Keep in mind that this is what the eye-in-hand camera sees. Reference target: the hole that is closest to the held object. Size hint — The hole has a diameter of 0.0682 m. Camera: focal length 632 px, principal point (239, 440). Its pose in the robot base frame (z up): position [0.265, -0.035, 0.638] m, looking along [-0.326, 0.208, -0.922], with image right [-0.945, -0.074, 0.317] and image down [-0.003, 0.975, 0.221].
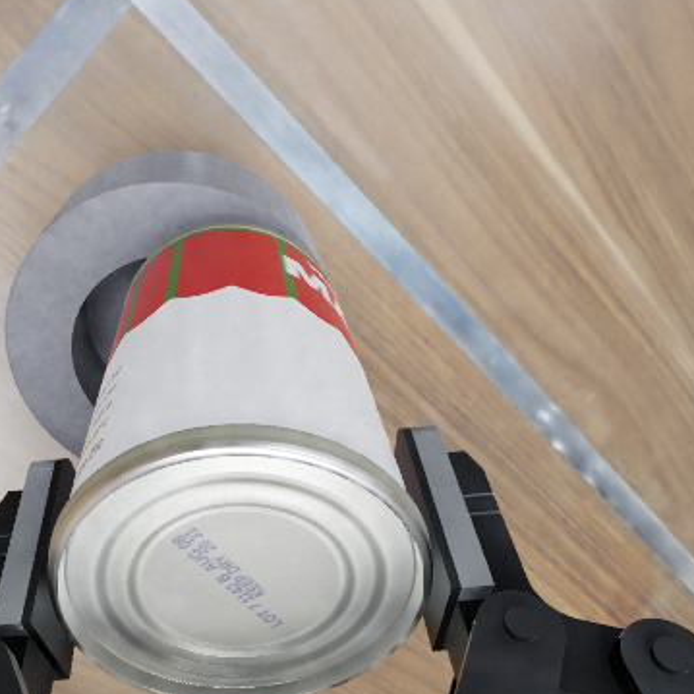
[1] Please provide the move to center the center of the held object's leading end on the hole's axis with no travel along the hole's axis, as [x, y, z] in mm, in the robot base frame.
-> [14.7, 13.9, -9.7]
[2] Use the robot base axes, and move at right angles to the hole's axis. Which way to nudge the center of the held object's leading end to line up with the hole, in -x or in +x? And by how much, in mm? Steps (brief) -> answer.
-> Move right ≈ -17.3 mm, along [-0.96, -0.04, 0.27]
Move away from the camera ≈ 14.3 mm, along [-0.14, 0.92, -0.36]
x: -17.3 × -0.96 + 14.3 × -0.14 = 14.6 mm
Final answer: +x, 14.6 mm
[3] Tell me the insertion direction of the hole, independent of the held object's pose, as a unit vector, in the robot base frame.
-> [-0.23, -0.38, -0.90]
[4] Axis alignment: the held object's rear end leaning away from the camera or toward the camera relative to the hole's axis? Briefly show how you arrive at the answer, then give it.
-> If it were straight, the held object would be seen about 25° from end-on
It's seen about 27° from end-on
Its rear end leans 27 - 25 = 2° away from the camera, so its leading end points toward the camera
Final answer: Away
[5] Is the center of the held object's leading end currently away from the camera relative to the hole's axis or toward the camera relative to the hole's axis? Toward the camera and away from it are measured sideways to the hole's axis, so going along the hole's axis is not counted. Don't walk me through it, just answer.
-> Toward
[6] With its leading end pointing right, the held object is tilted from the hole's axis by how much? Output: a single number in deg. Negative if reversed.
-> +1
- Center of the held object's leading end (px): (232, 332)
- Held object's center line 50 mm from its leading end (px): (235, 427)
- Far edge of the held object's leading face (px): (227, 423)
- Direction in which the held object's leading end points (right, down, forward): [-0.03, -0.59, 0.81]
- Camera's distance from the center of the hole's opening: 20.9 cm
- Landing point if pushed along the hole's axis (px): (231, 319)
